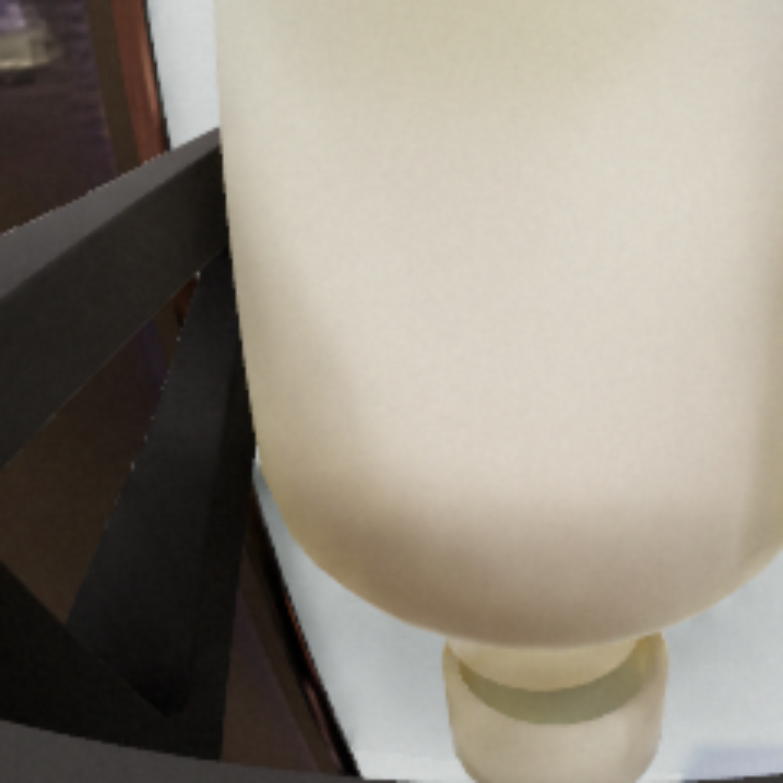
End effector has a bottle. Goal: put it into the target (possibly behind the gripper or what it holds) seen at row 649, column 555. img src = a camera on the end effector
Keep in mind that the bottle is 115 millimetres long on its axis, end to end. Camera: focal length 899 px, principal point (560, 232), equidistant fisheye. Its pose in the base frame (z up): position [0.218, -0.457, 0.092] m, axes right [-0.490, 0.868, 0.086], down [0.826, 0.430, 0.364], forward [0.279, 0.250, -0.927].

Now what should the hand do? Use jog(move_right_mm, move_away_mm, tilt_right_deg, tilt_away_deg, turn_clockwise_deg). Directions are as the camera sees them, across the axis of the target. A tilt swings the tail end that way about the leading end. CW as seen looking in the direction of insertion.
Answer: jog(1.8, -0.2, -1, -1, 0)

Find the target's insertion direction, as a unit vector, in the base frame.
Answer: [0.87, 0.49, 0.01]

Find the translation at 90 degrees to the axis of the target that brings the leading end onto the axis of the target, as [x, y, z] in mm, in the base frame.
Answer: [-0.9, 1.5, 0.3]
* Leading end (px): (542, 617)
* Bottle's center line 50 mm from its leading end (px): (543, 259)
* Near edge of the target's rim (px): (557, 726)
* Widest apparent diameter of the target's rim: 200 px
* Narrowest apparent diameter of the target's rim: 142 px
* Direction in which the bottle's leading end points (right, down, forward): [-0.01, 0.94, 0.34]
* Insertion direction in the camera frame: [0.00, 0.93, 0.35]

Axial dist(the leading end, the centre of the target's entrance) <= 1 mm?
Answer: No
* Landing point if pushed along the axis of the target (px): (542, 648)
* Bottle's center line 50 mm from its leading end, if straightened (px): (537, 261)
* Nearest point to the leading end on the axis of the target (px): (555, 618)
